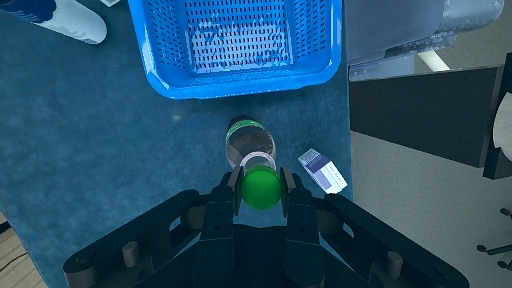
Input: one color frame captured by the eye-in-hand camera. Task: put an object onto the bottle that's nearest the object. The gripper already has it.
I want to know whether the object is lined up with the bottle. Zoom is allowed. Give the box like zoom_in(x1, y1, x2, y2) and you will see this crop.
zoom_in(220, 110, 320, 210)
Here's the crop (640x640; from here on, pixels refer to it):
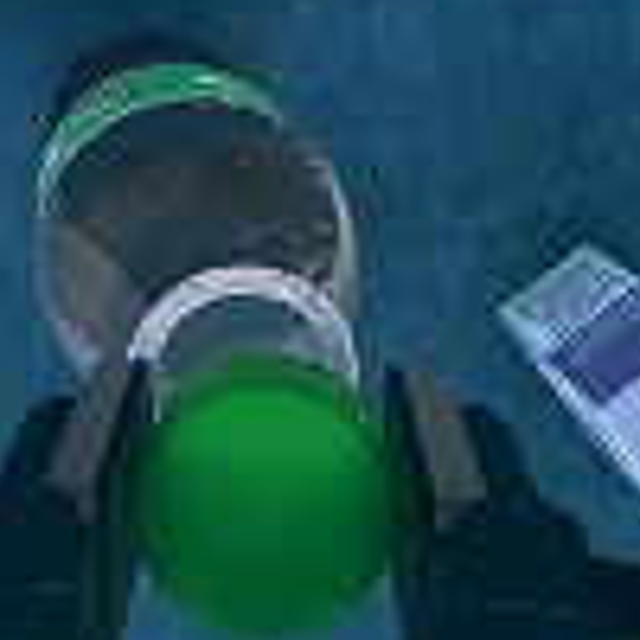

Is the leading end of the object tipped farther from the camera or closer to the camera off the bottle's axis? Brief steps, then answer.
Leading end at (265, 473)
10 mm back along its center line: (264, 496)
If it were straight, that would be at (279, 512)
The difference has a component of 18.2 px closer to the camera
At about 7.77 px/mm, that's 18.2 / 7.77 = 2.3 mm
Its rear end leans asin(2.3 / 10) = 13° that way, so its leading end points farther from the camera
Answer: farther

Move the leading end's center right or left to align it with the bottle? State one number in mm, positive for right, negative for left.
1.2
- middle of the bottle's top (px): (259, 427)
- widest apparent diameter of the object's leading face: 248 px
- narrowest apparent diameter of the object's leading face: 242 px
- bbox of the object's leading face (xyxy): [142, 350, 390, 594]
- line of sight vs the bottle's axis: 26°
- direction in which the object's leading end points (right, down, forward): [0.04, -0.06, 1.00]
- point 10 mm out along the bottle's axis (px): (272, 462)
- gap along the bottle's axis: 7.0 mm
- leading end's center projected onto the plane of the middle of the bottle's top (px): (257, 449)
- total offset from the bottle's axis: 3.0 mm
